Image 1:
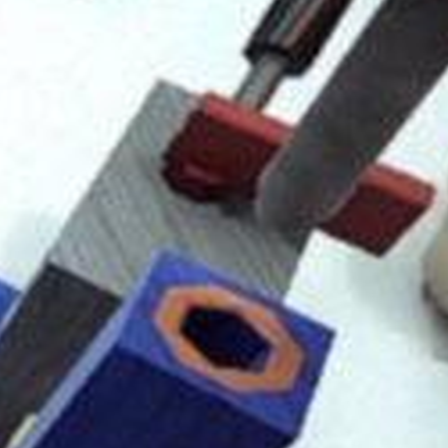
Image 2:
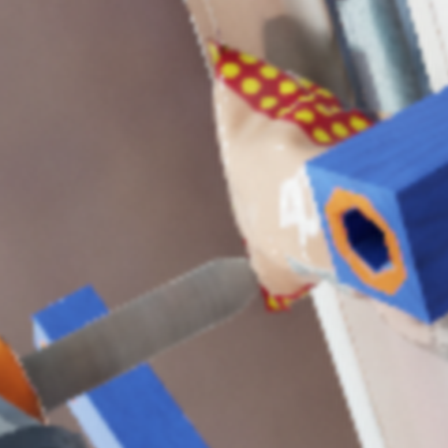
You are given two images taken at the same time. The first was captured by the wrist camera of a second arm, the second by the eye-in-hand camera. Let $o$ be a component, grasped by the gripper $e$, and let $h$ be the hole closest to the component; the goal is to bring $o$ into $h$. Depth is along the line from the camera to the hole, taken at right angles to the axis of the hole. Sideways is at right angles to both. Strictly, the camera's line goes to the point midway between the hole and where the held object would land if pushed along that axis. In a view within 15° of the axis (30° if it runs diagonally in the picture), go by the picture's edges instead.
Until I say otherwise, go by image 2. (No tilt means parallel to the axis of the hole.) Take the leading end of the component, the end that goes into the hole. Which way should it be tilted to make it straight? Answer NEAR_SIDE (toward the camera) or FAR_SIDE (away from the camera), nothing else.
FAR_SIDE

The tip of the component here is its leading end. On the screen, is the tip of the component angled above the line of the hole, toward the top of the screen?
No

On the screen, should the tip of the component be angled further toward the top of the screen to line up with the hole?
Yes

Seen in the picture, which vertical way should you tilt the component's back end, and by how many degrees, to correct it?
Down, 2.1°

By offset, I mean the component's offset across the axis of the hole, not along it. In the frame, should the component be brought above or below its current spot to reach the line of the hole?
Below

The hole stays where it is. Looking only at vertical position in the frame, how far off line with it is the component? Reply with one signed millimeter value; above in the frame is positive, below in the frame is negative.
+4.8 mm

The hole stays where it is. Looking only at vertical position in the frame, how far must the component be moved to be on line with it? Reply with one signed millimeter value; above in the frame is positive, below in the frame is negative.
-4.8 mm

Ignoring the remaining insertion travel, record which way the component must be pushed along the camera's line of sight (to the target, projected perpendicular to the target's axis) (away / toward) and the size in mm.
Toward, 2.1 mm

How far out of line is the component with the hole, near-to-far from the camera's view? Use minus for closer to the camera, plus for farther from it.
+2.1 mm

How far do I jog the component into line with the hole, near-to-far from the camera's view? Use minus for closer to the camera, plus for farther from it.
-2.1 mm
